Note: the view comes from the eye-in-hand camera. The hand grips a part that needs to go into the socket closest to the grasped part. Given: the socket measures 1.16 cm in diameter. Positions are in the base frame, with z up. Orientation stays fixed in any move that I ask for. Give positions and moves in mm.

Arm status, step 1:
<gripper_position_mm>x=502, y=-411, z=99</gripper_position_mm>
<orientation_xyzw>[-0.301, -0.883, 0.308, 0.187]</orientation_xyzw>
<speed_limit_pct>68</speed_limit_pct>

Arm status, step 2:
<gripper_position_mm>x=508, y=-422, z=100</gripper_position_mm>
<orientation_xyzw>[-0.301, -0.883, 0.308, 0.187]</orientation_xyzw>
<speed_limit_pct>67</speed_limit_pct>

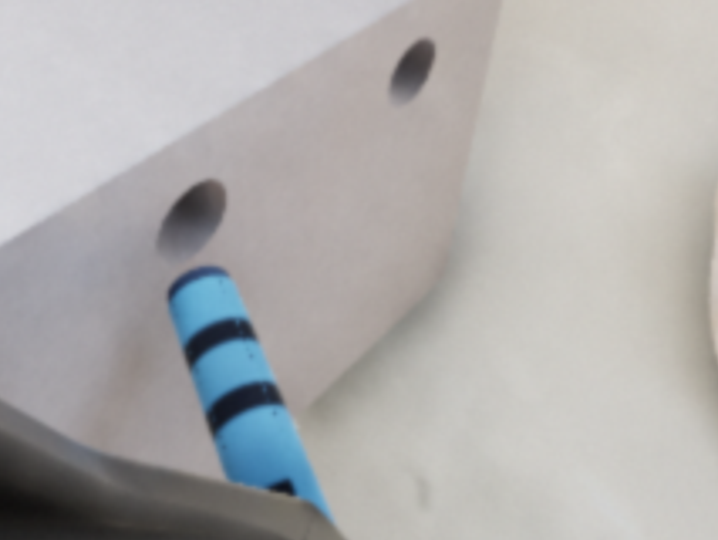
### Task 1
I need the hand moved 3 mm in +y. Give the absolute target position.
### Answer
x=508, y=-419, z=100

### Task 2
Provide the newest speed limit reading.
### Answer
67%

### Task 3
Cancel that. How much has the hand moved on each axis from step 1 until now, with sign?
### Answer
x=6, y=-11, z=1
